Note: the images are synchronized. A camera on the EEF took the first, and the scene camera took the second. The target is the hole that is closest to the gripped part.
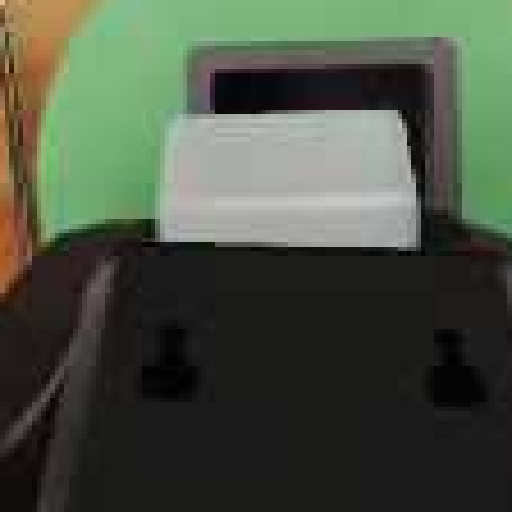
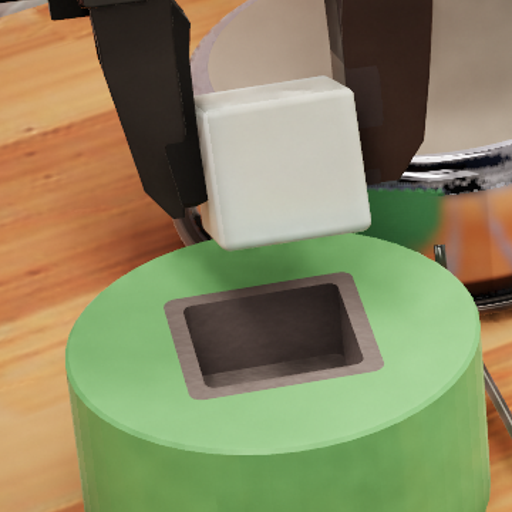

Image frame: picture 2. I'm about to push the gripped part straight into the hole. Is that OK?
No. Tilt the gripped part's rear end 22° to the near side, pivoting on its leading end. Move the gripped part 0.41 cm left and 0.41 cm to the near side. Then push it straight in.

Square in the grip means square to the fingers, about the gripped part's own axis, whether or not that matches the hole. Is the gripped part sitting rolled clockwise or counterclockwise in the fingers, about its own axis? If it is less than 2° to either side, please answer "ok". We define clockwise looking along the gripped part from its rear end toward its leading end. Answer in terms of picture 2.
counterclockwise
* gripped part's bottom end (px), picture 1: (287, 215)
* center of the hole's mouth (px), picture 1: (323, 177)
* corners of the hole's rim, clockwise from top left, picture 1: (209, 68), (433, 62), (438, 284), (215, 290)
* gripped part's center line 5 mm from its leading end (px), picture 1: (288, 234)
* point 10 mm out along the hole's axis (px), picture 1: (326, 179)
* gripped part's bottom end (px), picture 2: (287, 232)
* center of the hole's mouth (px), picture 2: (272, 334)
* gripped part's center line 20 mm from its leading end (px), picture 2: (271, 111)
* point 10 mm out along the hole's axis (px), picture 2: (267, 283)
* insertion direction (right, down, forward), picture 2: [0.05, 0.85, 0.52]
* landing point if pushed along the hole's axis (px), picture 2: (295, 319)
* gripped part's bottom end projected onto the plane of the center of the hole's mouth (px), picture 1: (286, 208)

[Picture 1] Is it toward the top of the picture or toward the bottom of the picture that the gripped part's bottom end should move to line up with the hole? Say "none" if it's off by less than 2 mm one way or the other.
up

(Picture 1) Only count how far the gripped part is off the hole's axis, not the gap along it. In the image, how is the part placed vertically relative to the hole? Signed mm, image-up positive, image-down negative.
-3.7 mm
